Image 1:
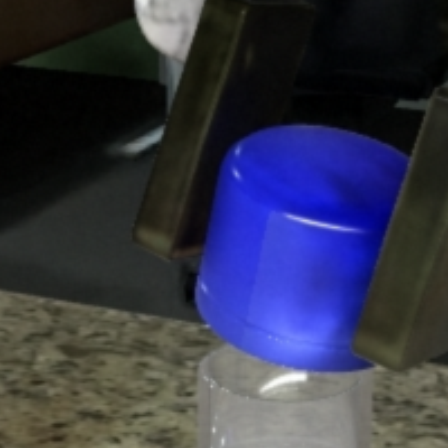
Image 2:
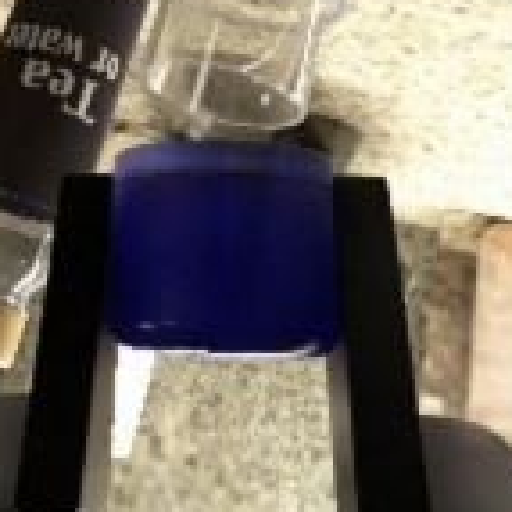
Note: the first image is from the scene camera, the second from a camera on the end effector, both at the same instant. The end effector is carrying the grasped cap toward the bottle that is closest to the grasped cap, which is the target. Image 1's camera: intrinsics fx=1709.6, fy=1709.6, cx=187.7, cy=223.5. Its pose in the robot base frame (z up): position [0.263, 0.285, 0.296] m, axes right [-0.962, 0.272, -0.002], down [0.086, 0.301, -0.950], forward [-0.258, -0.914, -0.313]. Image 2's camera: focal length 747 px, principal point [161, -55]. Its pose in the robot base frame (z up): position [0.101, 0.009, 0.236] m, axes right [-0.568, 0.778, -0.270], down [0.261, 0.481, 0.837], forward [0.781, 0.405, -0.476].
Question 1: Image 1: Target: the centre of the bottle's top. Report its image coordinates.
[285, 369]

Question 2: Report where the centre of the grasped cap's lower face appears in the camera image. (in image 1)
[302, 312]

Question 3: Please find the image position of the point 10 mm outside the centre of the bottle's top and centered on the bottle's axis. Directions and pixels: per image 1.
[286, 304]

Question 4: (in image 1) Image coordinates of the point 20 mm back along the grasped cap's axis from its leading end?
[328, 188]

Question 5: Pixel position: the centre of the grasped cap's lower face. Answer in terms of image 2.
[223, 162]

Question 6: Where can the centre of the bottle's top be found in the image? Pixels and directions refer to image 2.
[220, 94]

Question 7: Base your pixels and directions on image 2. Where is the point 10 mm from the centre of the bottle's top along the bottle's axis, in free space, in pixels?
[203, 161]

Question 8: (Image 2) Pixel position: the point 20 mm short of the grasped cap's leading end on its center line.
[222, 323]

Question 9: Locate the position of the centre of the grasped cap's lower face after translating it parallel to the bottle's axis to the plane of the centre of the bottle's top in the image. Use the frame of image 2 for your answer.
[238, 99]

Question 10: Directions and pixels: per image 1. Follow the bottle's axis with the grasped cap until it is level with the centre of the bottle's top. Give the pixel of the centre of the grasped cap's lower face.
[300, 373]

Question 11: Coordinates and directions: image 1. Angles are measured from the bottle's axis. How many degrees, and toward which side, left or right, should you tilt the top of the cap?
9 degrees, left

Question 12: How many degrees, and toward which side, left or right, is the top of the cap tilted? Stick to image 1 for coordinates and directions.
9 degrees, right

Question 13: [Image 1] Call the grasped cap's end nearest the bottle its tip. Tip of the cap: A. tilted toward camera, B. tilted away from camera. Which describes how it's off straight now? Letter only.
B

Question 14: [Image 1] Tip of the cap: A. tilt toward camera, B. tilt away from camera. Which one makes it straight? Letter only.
A
